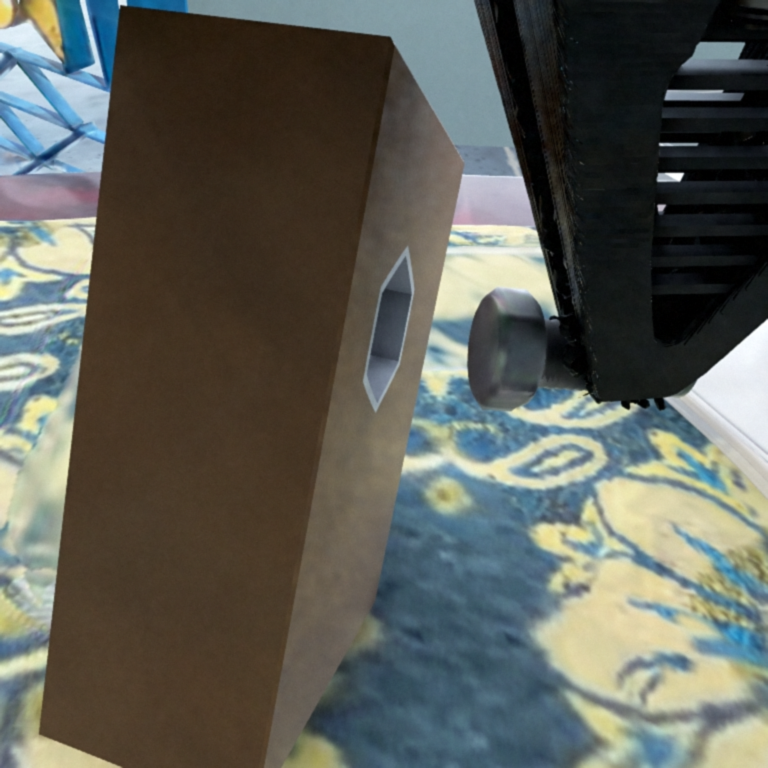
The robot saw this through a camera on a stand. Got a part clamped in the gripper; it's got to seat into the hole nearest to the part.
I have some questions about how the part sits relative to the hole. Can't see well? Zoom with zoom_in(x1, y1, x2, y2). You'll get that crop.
zoom_in(300, 180, 580, 460)
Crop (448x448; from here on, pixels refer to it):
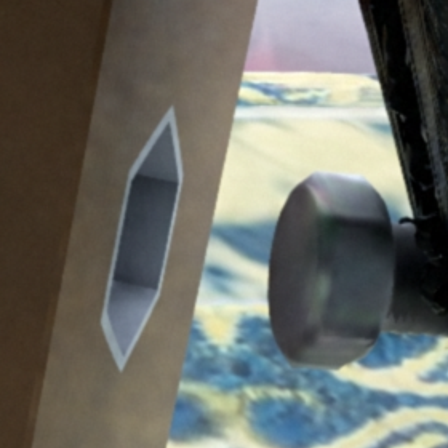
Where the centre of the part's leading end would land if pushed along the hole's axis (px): (143, 238)
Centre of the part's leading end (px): (290, 269)
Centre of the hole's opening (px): (146, 241)
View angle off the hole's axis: 78 degrees
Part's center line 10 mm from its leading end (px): (378, 276)
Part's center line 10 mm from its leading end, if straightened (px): (382, 289)
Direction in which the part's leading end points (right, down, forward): [-0.99, -0.07, -0.15]
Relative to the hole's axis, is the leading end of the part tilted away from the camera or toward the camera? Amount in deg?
Toward, 22 degrees
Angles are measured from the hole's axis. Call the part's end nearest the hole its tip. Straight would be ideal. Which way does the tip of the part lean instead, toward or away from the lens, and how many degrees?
Toward the lens, 22°
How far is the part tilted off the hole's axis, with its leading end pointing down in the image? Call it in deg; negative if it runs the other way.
7
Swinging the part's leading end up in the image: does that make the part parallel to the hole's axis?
Yes
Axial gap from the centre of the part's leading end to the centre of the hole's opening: 16.8 mm
